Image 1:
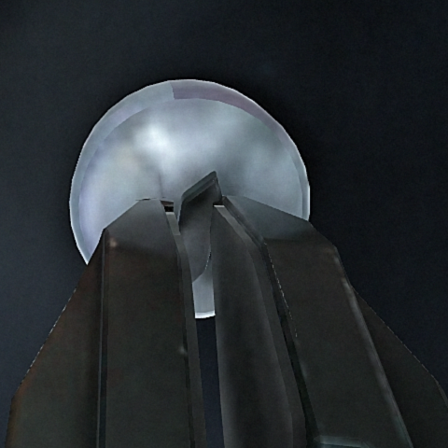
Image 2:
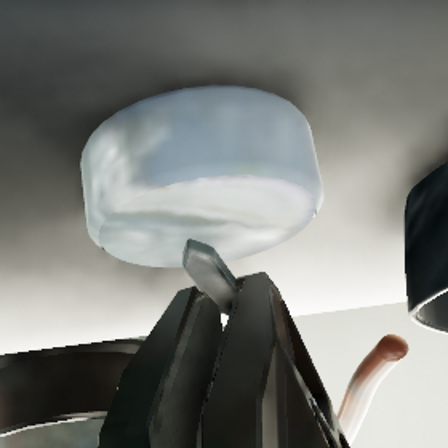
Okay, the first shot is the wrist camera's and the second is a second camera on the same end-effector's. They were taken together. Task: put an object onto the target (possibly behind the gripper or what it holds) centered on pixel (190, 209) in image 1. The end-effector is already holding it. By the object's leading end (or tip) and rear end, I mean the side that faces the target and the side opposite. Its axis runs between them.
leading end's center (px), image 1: (195, 227)
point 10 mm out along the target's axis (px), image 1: (195, 228)
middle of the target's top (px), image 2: (207, 227)
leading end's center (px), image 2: (212, 274)
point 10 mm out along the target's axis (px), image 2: (217, 288)
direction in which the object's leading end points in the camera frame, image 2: [0.01, -0.84, 0.55]
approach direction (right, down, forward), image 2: [-0.14, -0.94, 0.32]
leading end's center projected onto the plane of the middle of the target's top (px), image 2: (205, 226)
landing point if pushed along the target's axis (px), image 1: (191, 213)
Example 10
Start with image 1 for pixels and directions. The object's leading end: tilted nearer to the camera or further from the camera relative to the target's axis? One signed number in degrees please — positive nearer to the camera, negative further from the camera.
16
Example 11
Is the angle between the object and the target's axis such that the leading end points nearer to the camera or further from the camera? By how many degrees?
16 deg nearer
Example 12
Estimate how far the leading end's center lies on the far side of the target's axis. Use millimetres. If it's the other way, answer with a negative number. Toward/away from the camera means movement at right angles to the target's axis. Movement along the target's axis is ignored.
1
